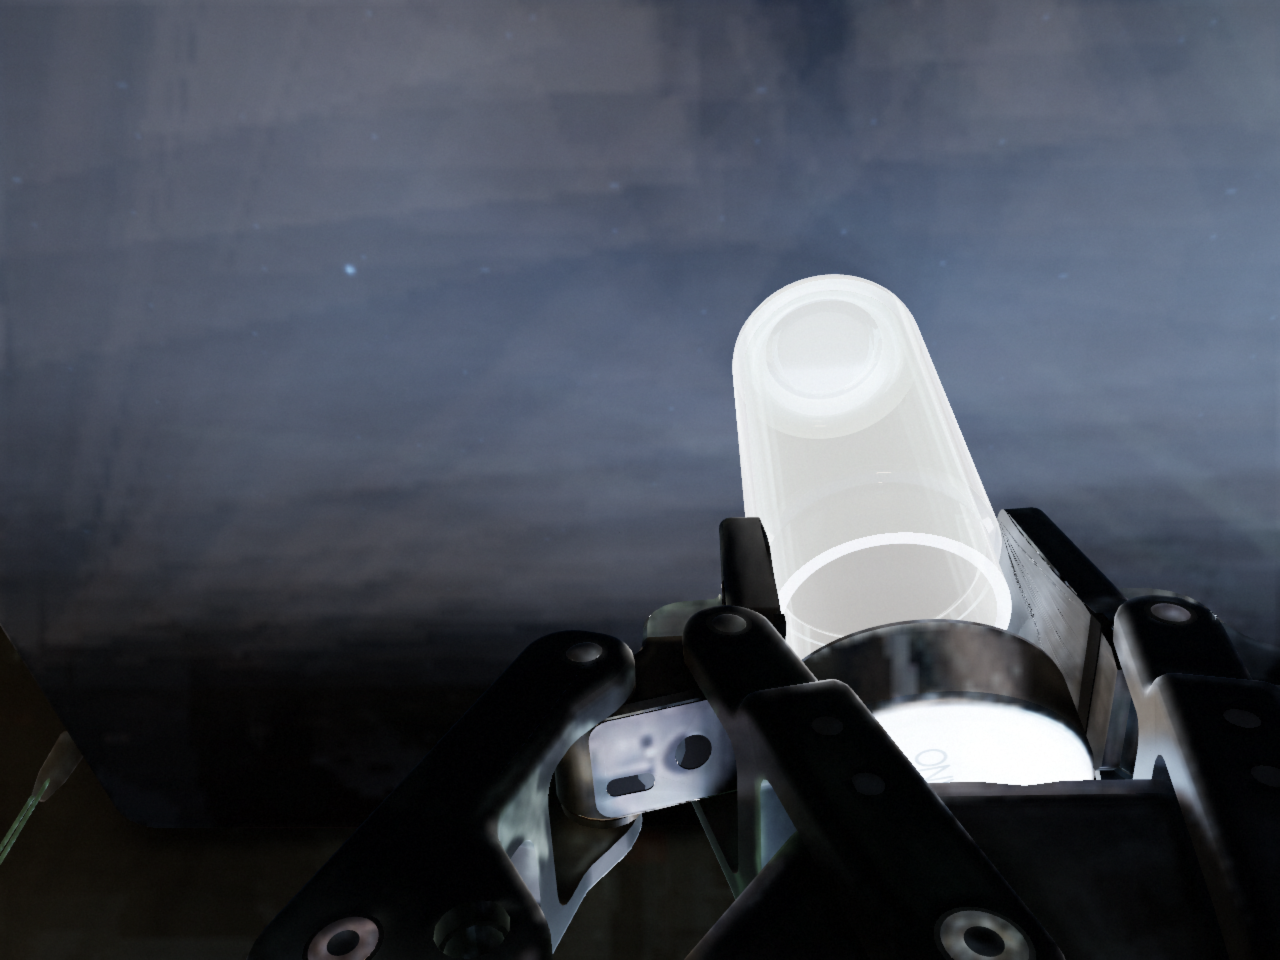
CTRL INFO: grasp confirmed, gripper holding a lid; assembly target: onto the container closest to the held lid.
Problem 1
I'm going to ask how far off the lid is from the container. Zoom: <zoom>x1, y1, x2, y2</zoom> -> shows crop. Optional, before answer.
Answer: <zoom>640, 410, 1090, 860</zoom>
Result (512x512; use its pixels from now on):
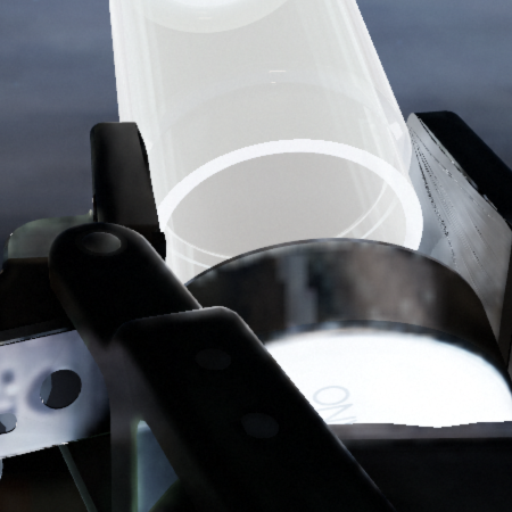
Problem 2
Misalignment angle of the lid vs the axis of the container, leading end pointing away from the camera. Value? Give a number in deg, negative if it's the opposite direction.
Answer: -4
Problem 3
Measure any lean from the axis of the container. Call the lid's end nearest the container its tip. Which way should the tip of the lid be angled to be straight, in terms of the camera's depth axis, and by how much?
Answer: Away from the camera, 4°
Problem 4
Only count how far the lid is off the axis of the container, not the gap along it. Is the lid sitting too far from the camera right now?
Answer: Yes
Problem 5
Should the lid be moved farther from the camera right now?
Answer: No
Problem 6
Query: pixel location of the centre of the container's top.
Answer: (282, 242)
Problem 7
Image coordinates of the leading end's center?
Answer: (308, 347)
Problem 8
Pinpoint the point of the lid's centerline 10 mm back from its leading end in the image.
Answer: (324, 414)
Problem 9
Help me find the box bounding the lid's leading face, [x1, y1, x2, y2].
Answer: [140, 235, 485, 438]
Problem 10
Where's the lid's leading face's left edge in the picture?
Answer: (143, 373)
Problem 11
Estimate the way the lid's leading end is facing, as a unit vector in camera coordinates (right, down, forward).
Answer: [0.02, -0.65, 0.76]
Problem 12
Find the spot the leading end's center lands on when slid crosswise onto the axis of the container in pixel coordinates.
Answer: (304, 335)
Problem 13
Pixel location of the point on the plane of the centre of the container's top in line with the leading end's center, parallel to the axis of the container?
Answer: (287, 254)
